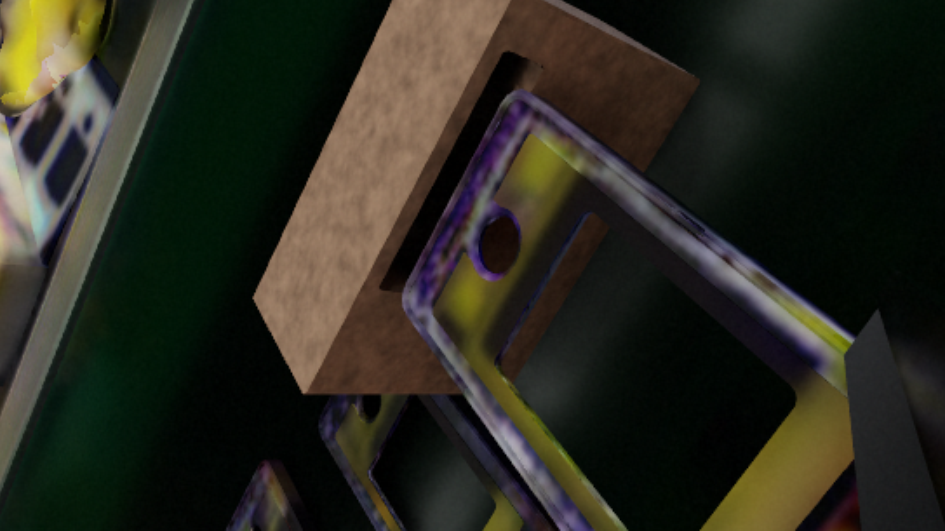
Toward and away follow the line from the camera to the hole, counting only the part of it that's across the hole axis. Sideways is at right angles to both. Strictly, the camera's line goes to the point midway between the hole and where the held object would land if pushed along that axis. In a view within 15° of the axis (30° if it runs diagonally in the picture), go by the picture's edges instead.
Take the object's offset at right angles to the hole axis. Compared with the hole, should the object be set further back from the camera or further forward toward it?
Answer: Further back

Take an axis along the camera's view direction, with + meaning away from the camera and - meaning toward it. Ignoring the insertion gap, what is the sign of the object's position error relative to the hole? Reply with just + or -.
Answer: -

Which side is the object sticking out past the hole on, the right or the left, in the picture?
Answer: left
